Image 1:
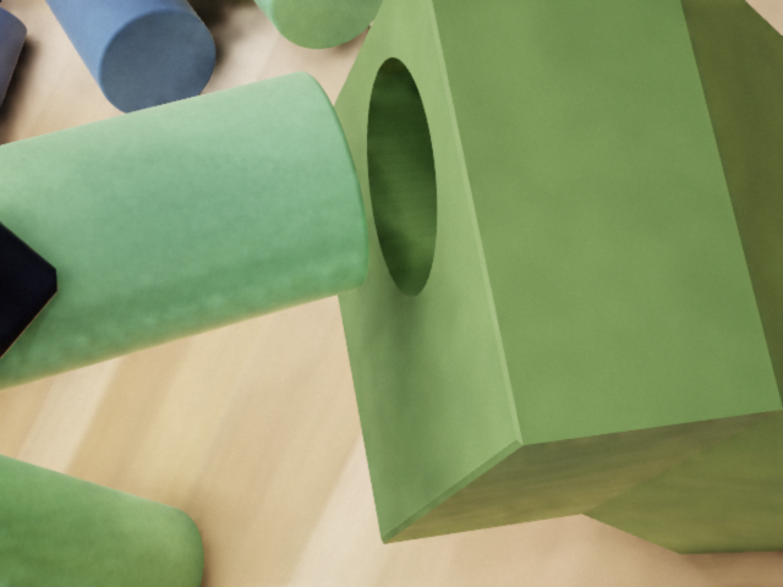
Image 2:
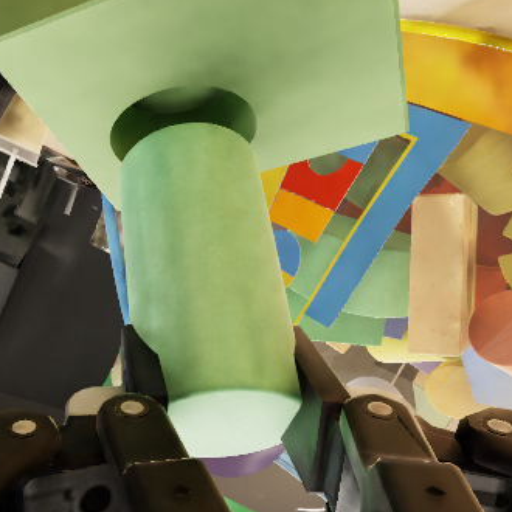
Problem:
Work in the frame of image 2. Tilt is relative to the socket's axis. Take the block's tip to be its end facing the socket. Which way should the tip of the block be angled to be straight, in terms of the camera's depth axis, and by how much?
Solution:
Toward the camera, 9°

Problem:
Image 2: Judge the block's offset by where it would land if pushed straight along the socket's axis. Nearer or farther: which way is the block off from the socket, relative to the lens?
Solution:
Farther

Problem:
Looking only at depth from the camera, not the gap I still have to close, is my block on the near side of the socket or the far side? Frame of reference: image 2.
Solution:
It's on the far side.
